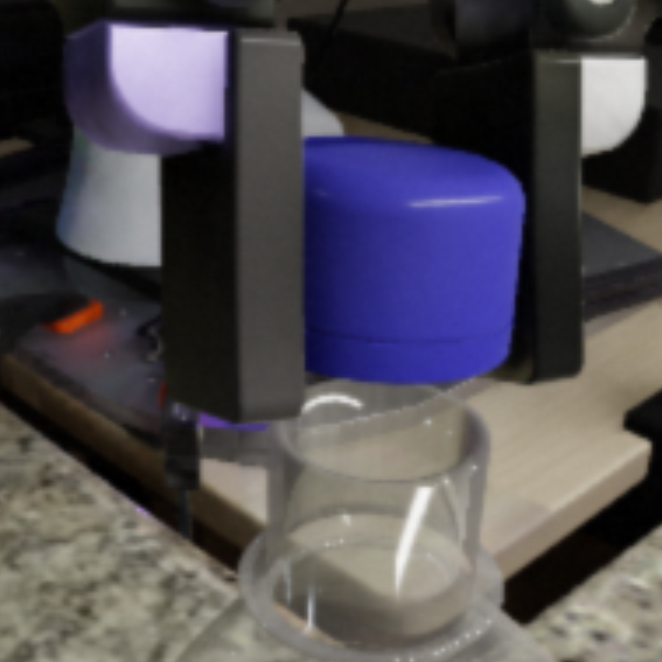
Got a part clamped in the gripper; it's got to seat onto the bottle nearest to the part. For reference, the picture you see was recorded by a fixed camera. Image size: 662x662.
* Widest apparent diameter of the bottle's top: 221 px
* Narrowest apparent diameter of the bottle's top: 110 px
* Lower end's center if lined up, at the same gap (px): (386, 342)
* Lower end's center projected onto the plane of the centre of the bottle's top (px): (366, 420)
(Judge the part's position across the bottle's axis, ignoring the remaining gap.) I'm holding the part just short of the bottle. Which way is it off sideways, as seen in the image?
Left.
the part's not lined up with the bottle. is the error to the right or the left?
to the left
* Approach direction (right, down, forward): [-0.15, 0.89, 0.42]
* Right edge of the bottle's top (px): (492, 436)
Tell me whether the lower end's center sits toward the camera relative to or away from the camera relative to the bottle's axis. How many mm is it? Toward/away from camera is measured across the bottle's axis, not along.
Away, 1.6 mm
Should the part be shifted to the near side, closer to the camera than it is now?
Yes
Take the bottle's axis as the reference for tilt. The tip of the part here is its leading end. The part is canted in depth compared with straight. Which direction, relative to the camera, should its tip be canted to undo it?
Away from the camera
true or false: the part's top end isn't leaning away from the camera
false
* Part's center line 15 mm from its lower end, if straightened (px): (383, 205)
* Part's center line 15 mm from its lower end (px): (387, 201)
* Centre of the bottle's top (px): (380, 428)
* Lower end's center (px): (372, 335)
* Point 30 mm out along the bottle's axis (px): (401, 171)
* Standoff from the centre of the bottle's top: 10.7 mm
